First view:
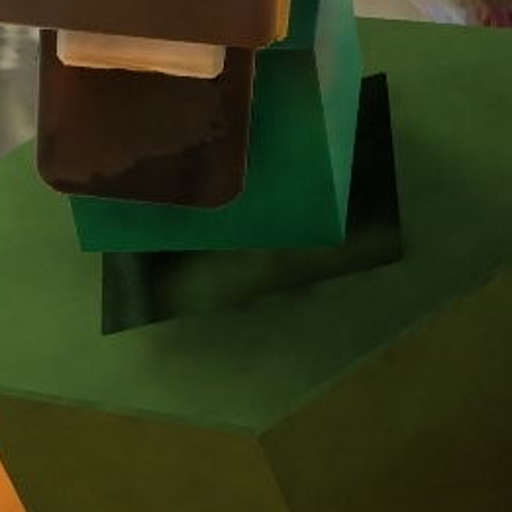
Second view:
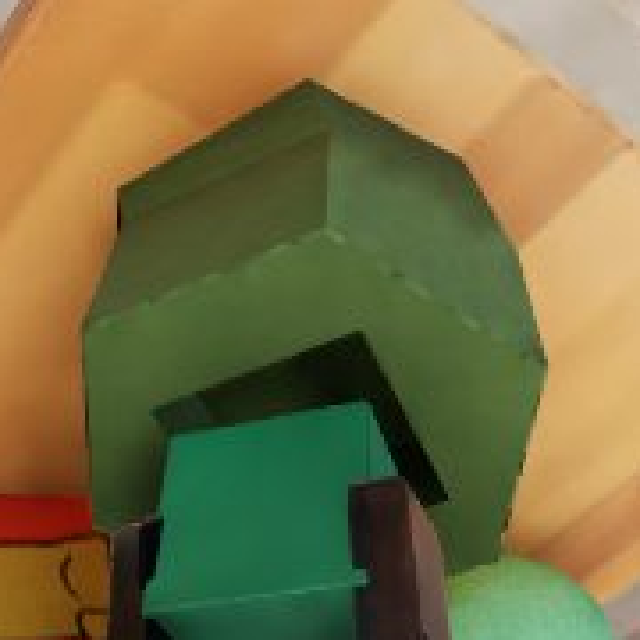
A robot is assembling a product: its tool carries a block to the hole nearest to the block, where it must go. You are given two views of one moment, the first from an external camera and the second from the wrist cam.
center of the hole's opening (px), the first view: [247, 200]
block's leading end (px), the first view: [224, 160]
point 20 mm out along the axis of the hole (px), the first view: [192, 65]
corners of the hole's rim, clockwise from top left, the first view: [105, 145], [386, 71], [403, 260], [100, 337]
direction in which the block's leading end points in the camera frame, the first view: [0.14, 0.71, 0.69]
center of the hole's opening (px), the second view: [302, 455]
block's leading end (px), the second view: [298, 480]
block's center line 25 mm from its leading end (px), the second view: [290, 629]
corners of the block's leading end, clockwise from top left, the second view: [169, 435], [367, 397], [419, 522], [241, 548]
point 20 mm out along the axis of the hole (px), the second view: [297, 547]
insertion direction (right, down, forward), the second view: [0.07, -0.58, 0.81]
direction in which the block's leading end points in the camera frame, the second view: [0.07, -0.73, 0.68]
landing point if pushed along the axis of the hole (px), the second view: [300, 452]
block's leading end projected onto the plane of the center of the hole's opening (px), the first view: [241, 202]
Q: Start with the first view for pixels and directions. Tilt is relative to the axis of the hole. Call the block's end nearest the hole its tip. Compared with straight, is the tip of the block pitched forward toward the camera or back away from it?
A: The tip is pitched back away from the camera.
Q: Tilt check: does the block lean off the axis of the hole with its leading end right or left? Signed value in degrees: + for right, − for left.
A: -9
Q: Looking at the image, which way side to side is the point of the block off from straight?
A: Left
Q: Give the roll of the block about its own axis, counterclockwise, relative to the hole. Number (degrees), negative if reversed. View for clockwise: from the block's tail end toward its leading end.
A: -8
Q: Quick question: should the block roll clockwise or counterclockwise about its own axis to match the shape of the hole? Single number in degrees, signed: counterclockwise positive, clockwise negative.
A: 8
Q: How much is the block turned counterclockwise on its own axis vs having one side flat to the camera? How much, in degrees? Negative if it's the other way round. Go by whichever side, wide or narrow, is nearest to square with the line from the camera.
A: -13
